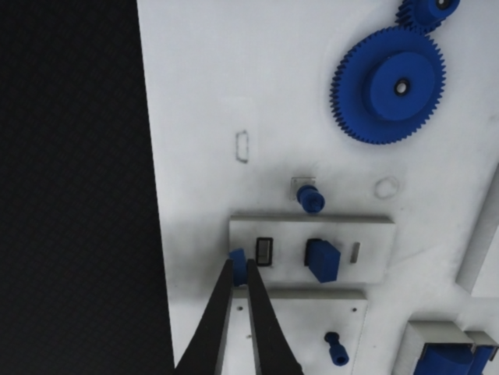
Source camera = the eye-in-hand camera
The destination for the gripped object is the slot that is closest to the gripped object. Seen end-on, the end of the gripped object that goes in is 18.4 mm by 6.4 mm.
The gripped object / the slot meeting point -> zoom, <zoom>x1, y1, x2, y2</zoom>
<zoom>190, 210, 300, 320</zoom>
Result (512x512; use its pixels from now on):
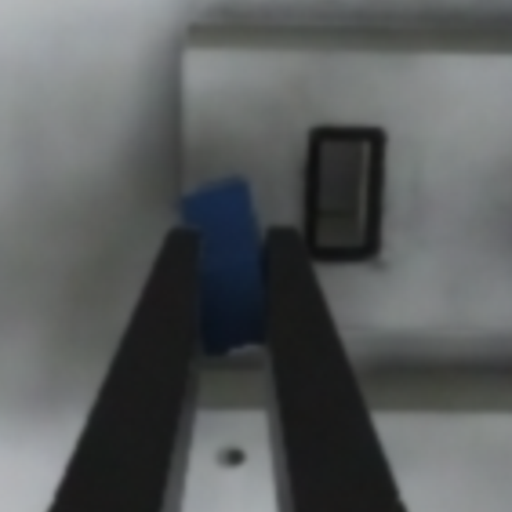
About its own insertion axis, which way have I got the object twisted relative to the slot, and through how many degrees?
Counterclockwise, through 15 degrees.
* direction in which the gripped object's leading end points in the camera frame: [-0.03, 0.04, 1.00]
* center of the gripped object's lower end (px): [234, 242]
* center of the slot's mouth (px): [342, 196]
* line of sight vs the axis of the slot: 34°
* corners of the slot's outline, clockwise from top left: [320, 139], [371, 140], [364, 250], [315, 249]
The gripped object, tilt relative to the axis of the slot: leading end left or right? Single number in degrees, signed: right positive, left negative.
-2
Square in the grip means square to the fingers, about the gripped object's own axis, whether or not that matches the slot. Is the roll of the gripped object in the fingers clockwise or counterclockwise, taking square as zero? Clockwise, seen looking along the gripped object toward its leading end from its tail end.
counterclockwise
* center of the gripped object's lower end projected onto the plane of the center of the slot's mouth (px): [236, 202]
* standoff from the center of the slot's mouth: 9.9 mm
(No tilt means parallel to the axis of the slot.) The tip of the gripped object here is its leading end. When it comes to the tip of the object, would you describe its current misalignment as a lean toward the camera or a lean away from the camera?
Away
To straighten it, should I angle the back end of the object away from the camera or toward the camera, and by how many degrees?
Away from the camera, 20 degrees
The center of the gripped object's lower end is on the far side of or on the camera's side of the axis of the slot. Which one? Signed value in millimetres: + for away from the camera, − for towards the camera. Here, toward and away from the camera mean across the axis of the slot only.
+0.3
